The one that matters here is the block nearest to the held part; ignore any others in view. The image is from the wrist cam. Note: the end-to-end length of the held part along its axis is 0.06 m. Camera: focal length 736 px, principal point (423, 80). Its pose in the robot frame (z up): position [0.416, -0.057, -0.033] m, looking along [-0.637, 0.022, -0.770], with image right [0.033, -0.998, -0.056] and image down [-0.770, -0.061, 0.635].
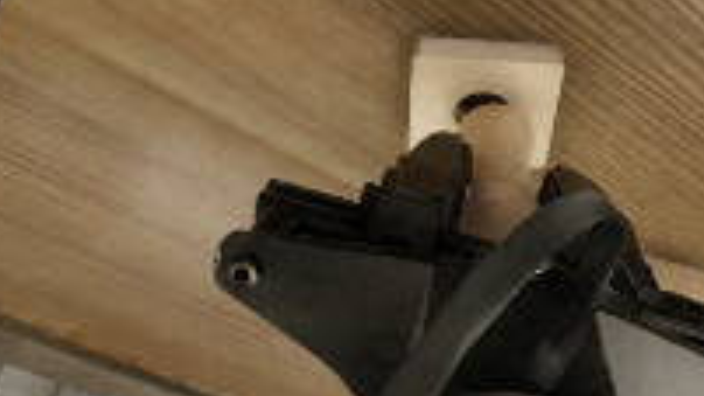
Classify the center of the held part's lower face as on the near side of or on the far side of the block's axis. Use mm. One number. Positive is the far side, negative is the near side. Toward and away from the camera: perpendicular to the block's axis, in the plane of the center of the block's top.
2

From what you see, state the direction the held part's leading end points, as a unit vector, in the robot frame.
[-0.40, -0.05, -0.91]

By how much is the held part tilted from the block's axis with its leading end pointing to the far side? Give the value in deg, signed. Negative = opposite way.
23.9

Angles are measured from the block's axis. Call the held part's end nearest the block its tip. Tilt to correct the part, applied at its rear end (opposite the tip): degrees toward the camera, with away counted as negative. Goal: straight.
-23.9°

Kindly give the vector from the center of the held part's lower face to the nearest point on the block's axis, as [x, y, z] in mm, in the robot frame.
[1.7, 4.2, 0.0]

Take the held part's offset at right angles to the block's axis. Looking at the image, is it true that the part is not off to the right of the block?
No

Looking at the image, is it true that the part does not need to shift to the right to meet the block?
Yes

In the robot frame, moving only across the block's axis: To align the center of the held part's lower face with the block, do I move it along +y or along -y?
+y

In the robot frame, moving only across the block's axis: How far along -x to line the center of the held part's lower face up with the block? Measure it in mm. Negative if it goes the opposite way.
-2
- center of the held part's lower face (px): (495, 141)
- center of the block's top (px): (481, 115)
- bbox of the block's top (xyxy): [407, 55, 565, 168]
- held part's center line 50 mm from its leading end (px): (496, 214)
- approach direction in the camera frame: [0.06, -0.64, 0.77]
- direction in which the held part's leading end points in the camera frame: [0.09, -0.27, 0.96]
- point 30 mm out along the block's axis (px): (482, 187)
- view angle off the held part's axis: 20.3°
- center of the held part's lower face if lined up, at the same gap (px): (481, 136)
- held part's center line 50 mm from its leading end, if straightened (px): (499, 281)
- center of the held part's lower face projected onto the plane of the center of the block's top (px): (494, 120)
